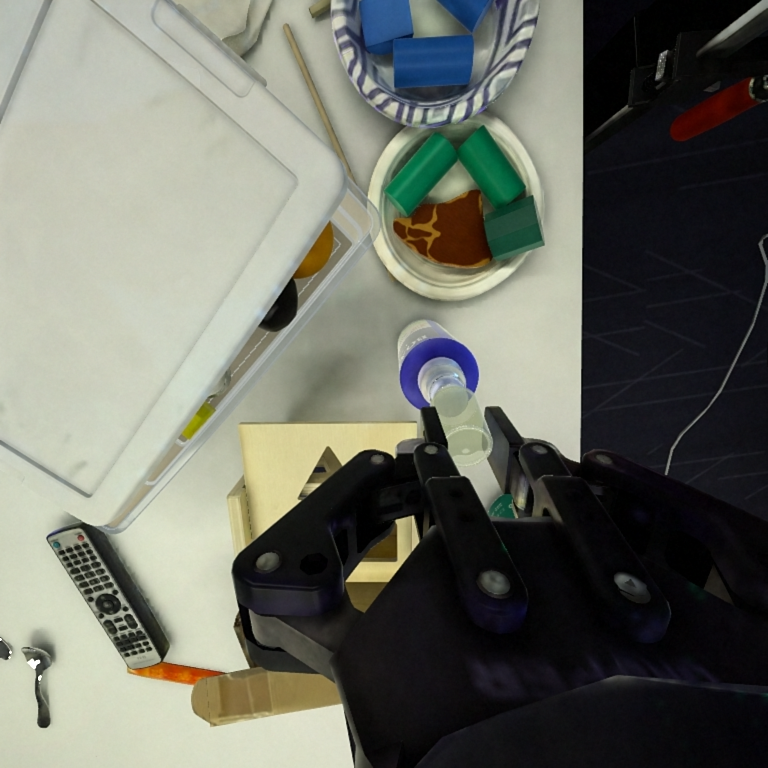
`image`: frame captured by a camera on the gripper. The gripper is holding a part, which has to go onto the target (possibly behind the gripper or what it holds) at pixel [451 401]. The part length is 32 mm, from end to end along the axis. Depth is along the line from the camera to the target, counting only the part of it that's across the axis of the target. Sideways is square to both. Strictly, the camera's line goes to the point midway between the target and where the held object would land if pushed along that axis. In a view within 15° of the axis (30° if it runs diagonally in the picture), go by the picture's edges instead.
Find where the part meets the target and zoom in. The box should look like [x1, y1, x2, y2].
[400, 380, 500, 480]
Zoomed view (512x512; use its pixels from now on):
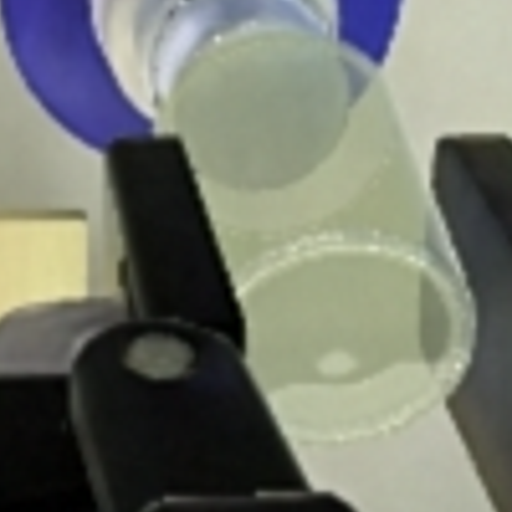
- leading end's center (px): [275, 137]
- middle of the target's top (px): [261, 107]
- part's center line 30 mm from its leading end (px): [334, 331]
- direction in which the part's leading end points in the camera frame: [0.00, -0.48, 0.88]
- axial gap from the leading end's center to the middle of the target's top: 3.2 mm
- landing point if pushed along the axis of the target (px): [270, 127]
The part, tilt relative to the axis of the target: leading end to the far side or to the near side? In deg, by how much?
near side, 12°
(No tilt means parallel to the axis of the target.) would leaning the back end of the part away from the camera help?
no
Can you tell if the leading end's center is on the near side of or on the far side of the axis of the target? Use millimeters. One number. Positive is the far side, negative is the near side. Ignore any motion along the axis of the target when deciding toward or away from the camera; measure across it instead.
2.2
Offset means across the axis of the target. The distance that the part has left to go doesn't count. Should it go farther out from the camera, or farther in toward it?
Farther in toward the camera, 2.2 mm.
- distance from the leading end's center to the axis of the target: 2.2 mm
